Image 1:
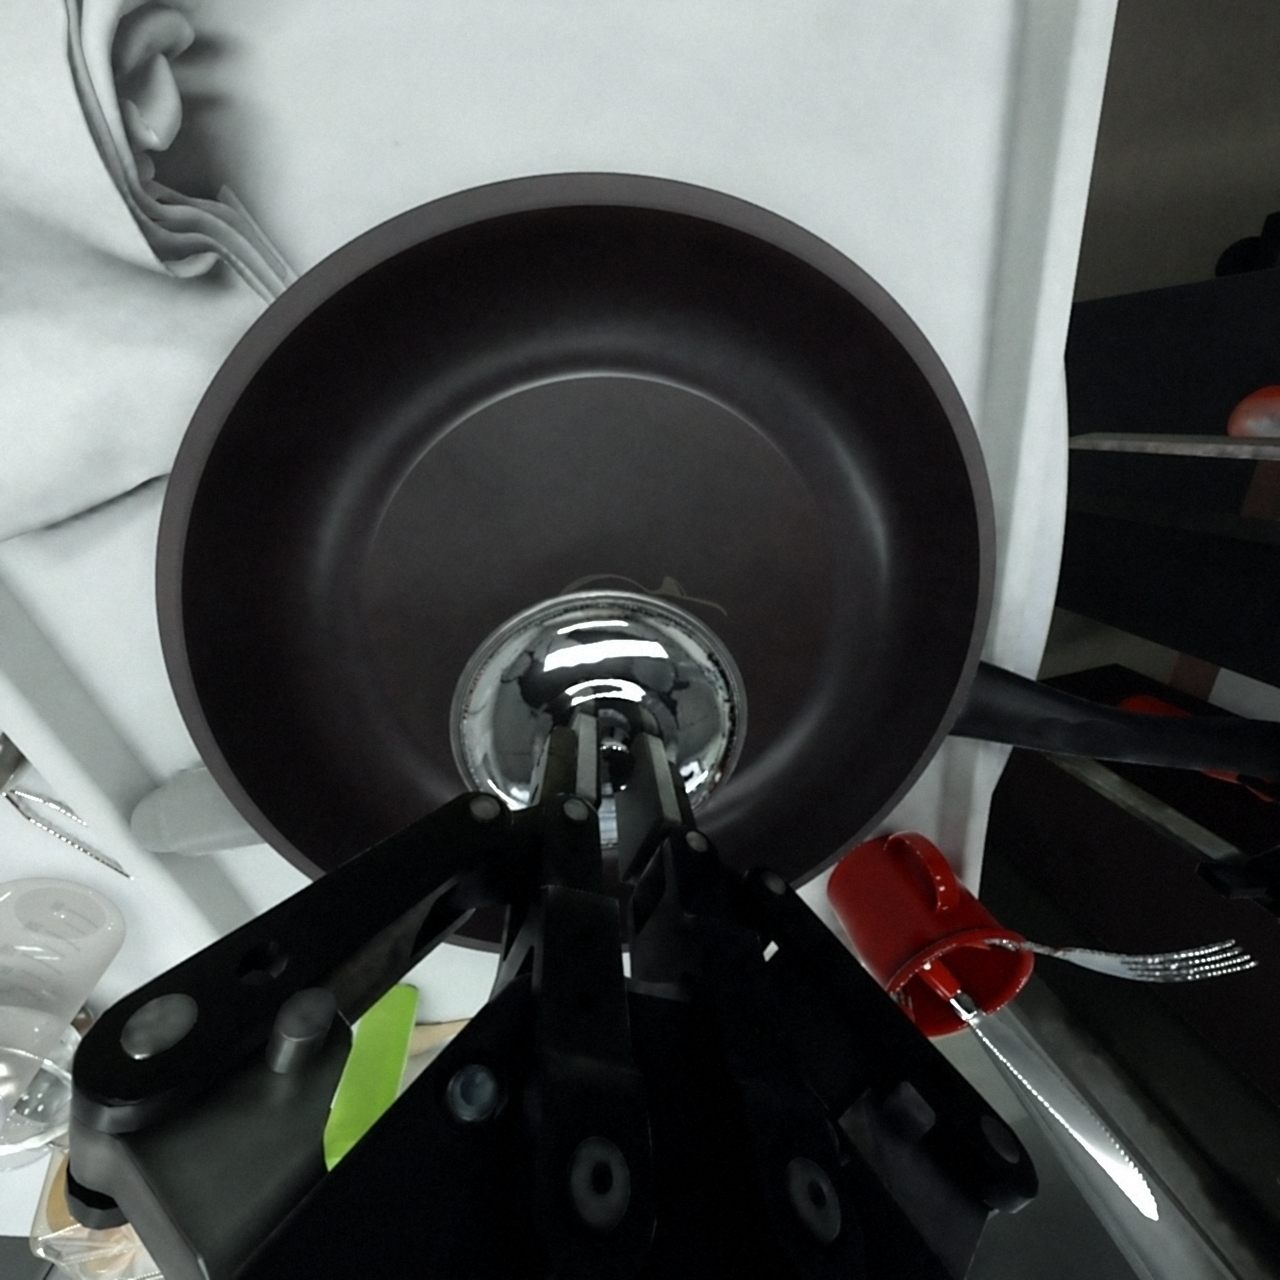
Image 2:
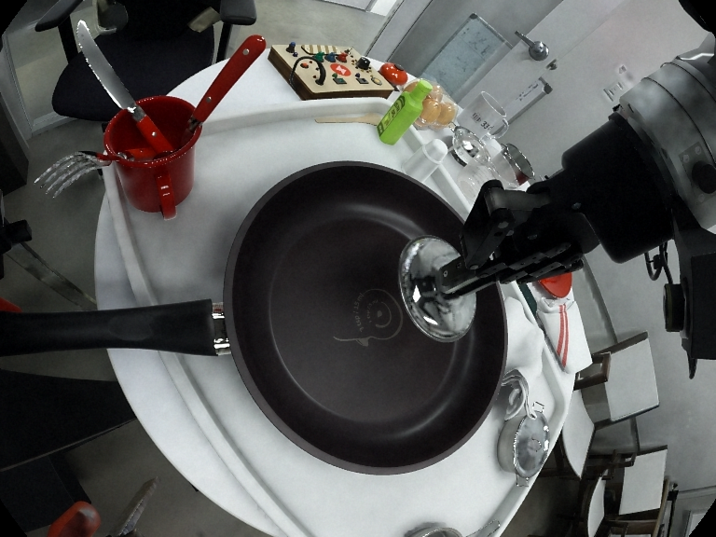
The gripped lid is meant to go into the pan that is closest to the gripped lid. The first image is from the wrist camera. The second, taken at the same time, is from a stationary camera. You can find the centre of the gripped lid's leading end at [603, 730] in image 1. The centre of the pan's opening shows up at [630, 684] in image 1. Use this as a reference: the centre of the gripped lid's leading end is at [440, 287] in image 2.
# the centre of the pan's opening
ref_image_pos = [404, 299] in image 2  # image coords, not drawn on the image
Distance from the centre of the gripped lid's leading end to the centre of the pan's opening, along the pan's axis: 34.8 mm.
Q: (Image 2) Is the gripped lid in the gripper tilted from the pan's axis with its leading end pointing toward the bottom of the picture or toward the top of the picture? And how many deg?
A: 4 degrees up
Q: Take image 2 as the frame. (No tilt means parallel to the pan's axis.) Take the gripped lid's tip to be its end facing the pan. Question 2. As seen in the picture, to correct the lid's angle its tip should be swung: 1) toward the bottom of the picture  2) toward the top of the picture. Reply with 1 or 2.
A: 1
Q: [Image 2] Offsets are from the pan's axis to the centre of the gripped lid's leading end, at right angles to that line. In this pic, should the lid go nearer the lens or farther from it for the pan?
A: Nearer
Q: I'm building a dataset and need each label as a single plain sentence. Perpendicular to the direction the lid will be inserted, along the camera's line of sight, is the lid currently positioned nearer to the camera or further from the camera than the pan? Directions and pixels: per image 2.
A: It is positioned further from the camera.
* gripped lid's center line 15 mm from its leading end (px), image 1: [606, 755]
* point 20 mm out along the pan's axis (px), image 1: [639, 711]
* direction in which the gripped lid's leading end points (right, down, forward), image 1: [-0.12, -0.33, 0.93]
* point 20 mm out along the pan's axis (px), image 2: [417, 293]
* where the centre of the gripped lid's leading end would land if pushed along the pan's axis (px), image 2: [416, 298]
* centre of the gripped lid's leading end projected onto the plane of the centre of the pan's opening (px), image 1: [595, 680]
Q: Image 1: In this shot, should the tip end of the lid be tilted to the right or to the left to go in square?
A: It should be tilted to the left.
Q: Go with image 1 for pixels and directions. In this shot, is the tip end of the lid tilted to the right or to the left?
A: It's tilted to the right.
